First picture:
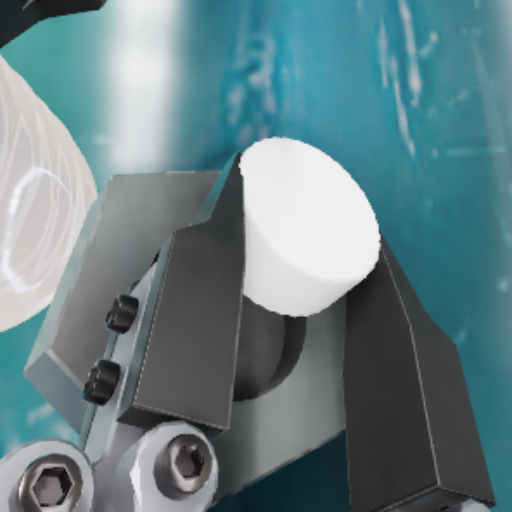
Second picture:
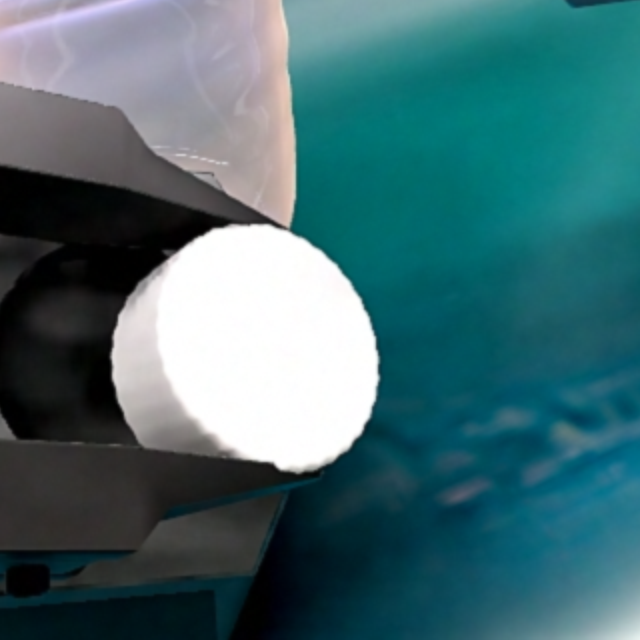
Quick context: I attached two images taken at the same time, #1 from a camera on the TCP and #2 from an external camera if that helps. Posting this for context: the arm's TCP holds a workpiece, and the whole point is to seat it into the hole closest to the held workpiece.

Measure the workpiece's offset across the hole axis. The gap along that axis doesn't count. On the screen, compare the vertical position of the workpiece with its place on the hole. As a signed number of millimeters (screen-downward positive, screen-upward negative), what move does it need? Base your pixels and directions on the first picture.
+5.6 mm
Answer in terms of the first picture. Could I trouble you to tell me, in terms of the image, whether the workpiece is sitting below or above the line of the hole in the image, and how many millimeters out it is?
Above, 5.6 mm
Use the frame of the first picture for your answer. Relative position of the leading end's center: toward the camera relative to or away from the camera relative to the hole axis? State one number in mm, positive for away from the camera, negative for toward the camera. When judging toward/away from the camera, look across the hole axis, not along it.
+13.0
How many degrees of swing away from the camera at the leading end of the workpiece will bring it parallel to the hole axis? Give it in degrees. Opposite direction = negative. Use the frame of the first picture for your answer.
+5.3
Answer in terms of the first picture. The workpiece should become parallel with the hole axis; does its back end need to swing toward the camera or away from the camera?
Toward
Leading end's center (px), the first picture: x=277, y=239
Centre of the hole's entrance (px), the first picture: x=232, y=302
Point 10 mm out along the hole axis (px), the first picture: x=256, y=286
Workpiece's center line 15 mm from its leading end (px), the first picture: x=315, y=202
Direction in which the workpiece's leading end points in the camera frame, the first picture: [-0.57, 0.62, 0.53]
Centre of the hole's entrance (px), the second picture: x=118, y=359
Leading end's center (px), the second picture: x=223, y=371
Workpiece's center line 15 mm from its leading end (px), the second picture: x=276, y=341
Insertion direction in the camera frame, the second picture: [-0.43, 0.41, 0.80]
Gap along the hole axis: 8.4 mm
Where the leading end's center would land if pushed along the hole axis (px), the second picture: x=203, y=386
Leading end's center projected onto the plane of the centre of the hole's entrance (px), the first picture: x=257, y=253
